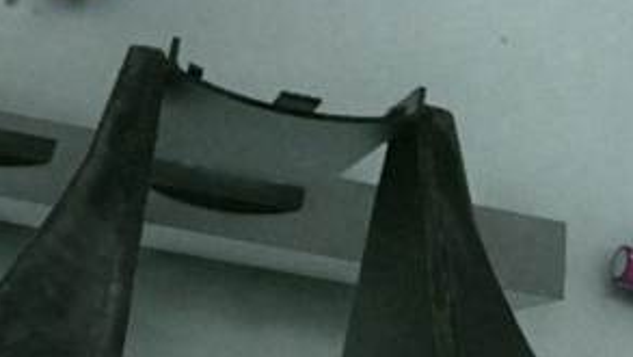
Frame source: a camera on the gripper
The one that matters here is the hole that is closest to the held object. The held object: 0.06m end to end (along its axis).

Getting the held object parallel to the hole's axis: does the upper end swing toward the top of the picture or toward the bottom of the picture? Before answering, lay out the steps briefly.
Leading end at (245, 156)
50 mm back along its center line: (290, 97)
If it were straight, that would be at (306, 81)
The difference has a component of 17.5 px toward the bottom of the picture
At about 6.31 px/mm, that's 17.5 / 6.31 = 2.8 mm
Its upper end leans asin(2.8 / 50) = 3° that way, so its leading end points toward the top of the picture
Final answer: Up
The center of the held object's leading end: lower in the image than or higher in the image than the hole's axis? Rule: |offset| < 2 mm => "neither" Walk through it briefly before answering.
Leading end at (245, 156), hole at (217, 190)
Gap along the axis ≈ 29.9 mm
Pushed straight in, it lands at (220, 187)
Its miss has a component of 3.4 px toward the top of the picture
Scale that way ≈ 4.48 px/mm
Offset = 3.4 / 4.48 = 0.8 mm
Final answer: neither
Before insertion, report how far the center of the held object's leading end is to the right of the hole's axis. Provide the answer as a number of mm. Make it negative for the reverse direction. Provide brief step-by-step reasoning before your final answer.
Leading end at (245, 156), hole at (217, 190)
Gap along the axis ≈ 29.9 mm
Pushed straight in, it lands at (220, 187)
Its miss has a component of 2.5 px to the right
Scale that way ≈ 4.46 px/mm
Offset = 2.5 / 4.46 = 0.6 mm
Final answer: 0.6
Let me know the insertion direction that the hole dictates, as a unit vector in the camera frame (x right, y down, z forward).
[-0.23, 0.35, 0.91]
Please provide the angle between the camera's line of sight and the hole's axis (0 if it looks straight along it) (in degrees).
15°
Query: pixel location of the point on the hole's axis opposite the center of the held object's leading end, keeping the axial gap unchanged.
(242, 160)
